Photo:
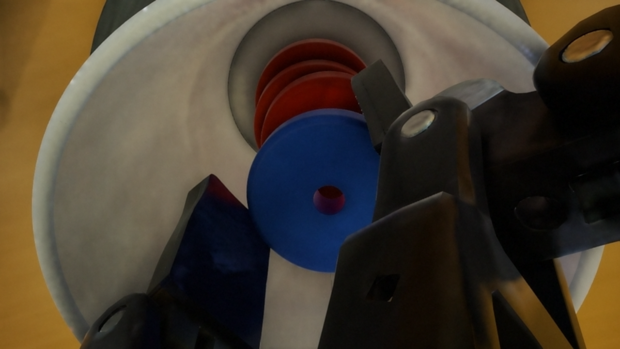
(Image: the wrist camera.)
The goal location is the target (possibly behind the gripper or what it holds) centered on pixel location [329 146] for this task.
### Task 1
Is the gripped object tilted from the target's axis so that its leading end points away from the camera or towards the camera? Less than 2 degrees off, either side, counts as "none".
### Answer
away
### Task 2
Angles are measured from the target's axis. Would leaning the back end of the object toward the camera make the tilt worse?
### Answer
Yes
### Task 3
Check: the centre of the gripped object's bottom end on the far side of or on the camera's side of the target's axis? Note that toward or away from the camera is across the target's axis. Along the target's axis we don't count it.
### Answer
far side
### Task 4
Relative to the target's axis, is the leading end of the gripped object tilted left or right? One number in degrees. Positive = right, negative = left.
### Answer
5
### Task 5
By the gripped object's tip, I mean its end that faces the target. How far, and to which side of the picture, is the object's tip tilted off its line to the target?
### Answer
5° to the right
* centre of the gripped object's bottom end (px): [331, 185]
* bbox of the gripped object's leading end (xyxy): [254, 107, 411, 255]
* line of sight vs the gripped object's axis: 20 degrees
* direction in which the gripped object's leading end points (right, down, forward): [0.10, -0.32, 0.94]
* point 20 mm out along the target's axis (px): [331, 177]
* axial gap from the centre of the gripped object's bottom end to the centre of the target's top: 19.4 mm
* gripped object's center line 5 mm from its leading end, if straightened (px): [332, 194]
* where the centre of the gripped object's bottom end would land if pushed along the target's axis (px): [329, 154]
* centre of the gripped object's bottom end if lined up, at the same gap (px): [331, 176]
